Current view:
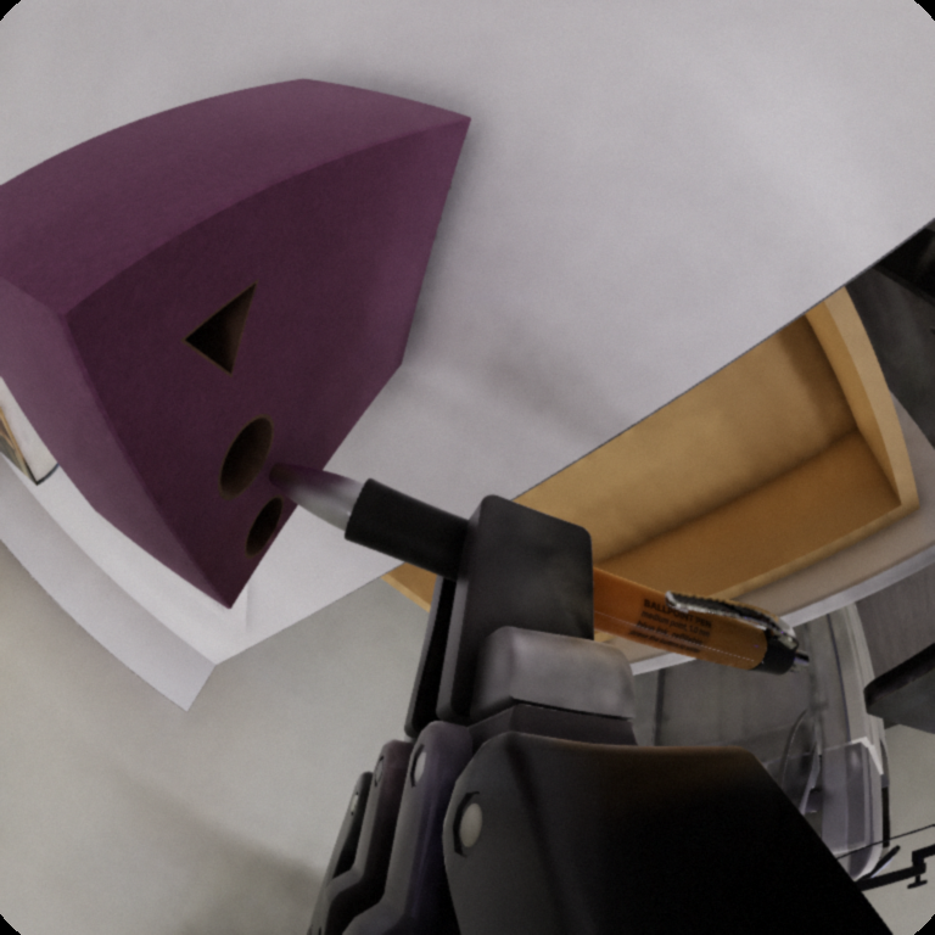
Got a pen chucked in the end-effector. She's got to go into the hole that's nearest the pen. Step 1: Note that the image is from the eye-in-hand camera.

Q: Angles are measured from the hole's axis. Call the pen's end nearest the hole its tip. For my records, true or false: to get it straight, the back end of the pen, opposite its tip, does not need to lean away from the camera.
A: True
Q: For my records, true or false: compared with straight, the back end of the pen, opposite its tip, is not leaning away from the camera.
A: False
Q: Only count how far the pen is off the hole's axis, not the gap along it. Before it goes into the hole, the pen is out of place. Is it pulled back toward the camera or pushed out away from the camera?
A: Pushed out
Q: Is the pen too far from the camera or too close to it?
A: Too far from the camera, by 8.9 mm.
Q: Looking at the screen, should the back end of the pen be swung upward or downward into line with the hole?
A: downward
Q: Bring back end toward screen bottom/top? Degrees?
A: Toward screen bottom, 4.7°
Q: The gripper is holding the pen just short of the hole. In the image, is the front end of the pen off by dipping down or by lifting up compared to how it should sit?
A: down
